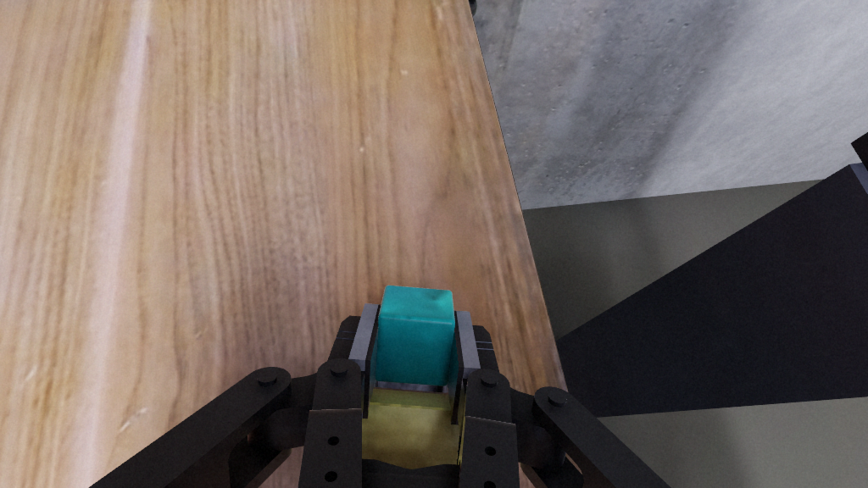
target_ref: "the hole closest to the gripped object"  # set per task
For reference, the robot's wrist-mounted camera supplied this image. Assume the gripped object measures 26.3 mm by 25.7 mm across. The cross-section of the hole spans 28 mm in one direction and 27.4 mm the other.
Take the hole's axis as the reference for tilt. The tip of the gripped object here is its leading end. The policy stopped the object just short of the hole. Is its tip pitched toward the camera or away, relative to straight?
Its tip is pitched away from the camera.

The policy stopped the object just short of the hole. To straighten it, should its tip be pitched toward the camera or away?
Its tip should be pitched toward the camera.

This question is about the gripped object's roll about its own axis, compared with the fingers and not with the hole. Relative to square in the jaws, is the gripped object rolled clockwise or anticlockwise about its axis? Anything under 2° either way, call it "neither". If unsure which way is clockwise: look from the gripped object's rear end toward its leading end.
neither

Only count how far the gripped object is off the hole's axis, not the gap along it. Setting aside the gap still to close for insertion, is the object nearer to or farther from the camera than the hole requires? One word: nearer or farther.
nearer
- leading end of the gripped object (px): (412, 364)
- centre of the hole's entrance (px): (410, 379)
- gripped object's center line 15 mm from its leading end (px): (415, 329)
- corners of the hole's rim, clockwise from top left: (377, 367), (444, 373), (448, 393), (370, 386)
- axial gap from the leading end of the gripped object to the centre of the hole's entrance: 6.6 mm
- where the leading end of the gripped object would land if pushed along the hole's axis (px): (410, 381)
